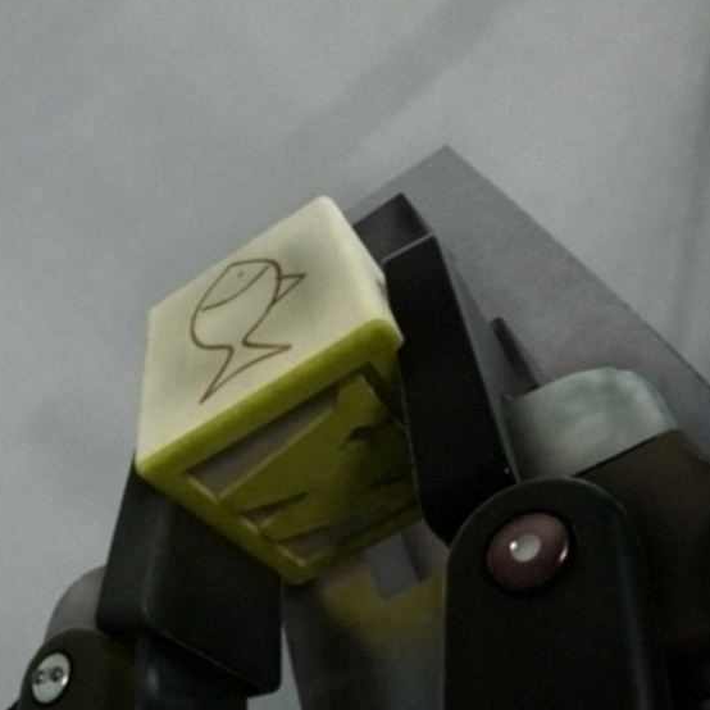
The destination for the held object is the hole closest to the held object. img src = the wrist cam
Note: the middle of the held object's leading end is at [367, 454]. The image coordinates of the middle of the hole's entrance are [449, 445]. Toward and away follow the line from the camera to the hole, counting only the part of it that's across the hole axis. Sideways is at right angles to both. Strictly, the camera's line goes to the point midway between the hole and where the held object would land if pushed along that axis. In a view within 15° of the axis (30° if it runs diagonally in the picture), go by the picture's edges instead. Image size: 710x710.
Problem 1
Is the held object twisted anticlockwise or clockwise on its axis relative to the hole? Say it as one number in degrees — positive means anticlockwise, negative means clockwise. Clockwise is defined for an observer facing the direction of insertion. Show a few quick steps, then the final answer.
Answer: Across its leading end, its midline runs from [279, 502] to [460, 399]
Matched to the hole, that would run from [279, 504] to [459, 398]
So it's rolled about 1° clockwise
=> -1
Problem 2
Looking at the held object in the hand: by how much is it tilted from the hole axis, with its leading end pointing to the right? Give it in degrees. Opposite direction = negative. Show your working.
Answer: Leading end at [367, 454]
20 mm back along its center line: [287, 365]
If it were straight, that would be at [285, 368]
The difference has a component of 3.3 px to the right
At about 8.31 px/mm, that's 3.3 / 8.31 = 0.4 mm
Its rear end leans asin(0.4 / 20) = 1° that way, so its leading end points to the left
=> -1
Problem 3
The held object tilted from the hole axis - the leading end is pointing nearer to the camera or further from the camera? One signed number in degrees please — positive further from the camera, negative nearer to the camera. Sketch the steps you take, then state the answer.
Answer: If it were straight, the held object would be seen about 45° from end-on
It's seen about 45° from end-on
Its rear end leans 45 - 45 = 0°
=> 0
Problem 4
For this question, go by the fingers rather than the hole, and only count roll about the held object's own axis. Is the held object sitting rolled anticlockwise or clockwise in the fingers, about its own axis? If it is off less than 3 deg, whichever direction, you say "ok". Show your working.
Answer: Across its leading end, its midline runs from [279, 502] to [460, 399]
Square in the fingers, that would run from [278, 491] to [465, 410]
So it's rolled about 8° anticlockwise
=> Anticlockwise
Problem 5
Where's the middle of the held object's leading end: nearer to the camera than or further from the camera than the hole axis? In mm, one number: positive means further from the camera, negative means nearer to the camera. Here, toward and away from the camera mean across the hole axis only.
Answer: 7.0
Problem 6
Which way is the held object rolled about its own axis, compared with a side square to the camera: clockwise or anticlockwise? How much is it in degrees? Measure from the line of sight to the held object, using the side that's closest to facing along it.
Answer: Clockwise, 18 deg
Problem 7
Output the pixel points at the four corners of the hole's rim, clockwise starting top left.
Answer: [325, 427], [500, 315], [612, 464], [380, 602]
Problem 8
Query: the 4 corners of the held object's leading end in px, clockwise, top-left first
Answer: [267, 431], [426, 337], [503, 480], [294, 589]
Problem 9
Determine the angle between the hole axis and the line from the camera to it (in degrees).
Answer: 41 deg
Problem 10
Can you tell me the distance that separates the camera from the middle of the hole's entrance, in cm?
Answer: 8.6 cm
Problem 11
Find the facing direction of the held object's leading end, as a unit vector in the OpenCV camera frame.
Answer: [0.50, 0.71, 0.50]
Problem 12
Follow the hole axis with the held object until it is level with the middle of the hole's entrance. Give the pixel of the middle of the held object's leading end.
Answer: [374, 461]
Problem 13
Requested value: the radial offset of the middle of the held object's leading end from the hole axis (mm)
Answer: 11.5 mm
